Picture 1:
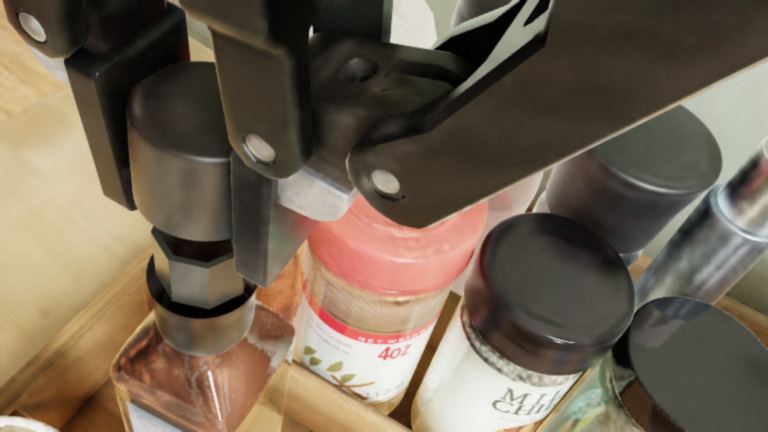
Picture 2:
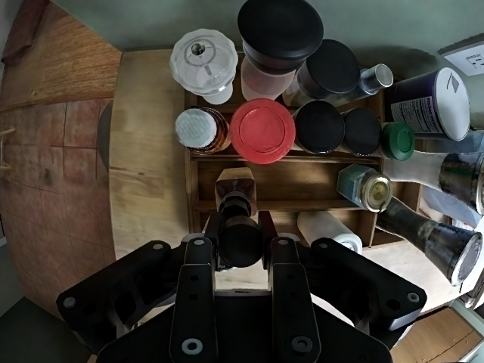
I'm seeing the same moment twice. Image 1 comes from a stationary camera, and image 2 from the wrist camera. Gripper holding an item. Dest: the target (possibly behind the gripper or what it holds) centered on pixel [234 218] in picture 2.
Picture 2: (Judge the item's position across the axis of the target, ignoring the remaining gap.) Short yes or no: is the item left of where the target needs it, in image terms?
No

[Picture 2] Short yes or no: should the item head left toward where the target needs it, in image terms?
Yes

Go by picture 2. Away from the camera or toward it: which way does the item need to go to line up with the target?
toward

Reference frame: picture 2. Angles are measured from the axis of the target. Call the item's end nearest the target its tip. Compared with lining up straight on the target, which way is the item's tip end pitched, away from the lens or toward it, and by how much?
Away from the lens, 5°

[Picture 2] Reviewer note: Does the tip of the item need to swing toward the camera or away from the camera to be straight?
The tip needs to swing 5° toward the camera.

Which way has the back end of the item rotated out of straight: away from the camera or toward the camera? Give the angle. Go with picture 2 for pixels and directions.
Toward the camera, 5°
